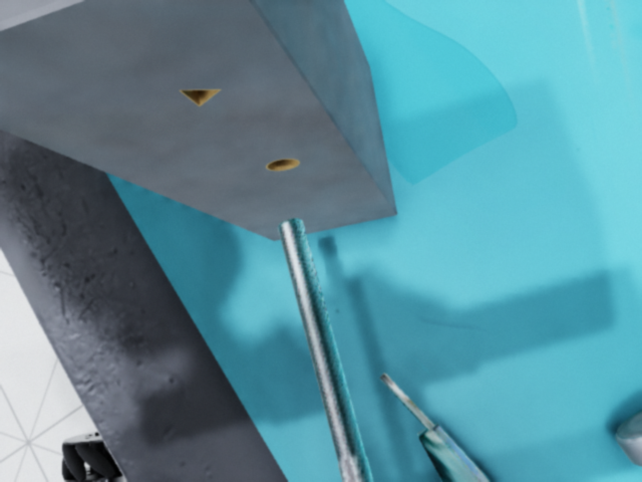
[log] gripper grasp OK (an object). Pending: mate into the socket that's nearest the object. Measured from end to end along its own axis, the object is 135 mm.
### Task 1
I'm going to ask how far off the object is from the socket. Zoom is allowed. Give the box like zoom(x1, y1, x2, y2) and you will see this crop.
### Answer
zoom(190, 100, 450, 360)
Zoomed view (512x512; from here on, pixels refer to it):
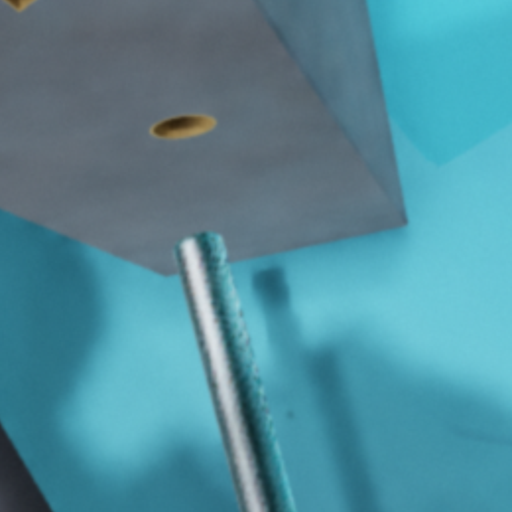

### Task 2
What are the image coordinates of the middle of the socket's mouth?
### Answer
(183, 127)

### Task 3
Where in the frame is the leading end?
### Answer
(196, 239)

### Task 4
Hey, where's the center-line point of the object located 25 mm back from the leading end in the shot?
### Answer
(259, 478)

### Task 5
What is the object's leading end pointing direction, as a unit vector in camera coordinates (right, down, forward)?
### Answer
[-0.26, -0.94, 0.21]

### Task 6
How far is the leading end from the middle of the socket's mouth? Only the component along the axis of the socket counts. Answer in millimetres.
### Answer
10.9 mm

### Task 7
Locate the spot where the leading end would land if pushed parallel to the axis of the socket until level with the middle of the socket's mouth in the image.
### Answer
(181, 138)

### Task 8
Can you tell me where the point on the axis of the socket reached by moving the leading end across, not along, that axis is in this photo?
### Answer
(198, 230)

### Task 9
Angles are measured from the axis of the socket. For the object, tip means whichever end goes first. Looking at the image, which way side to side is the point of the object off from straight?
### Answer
Left

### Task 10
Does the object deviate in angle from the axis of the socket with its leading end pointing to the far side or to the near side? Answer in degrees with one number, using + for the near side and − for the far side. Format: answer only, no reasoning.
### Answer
-1.3

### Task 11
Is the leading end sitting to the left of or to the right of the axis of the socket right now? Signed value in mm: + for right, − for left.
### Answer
-0.3

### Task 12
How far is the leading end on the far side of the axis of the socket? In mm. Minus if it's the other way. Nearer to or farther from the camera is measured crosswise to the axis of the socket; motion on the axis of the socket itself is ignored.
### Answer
3.4

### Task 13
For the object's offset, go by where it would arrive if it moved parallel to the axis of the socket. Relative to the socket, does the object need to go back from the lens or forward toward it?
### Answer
Forward toward the lens, 3.4 mm.
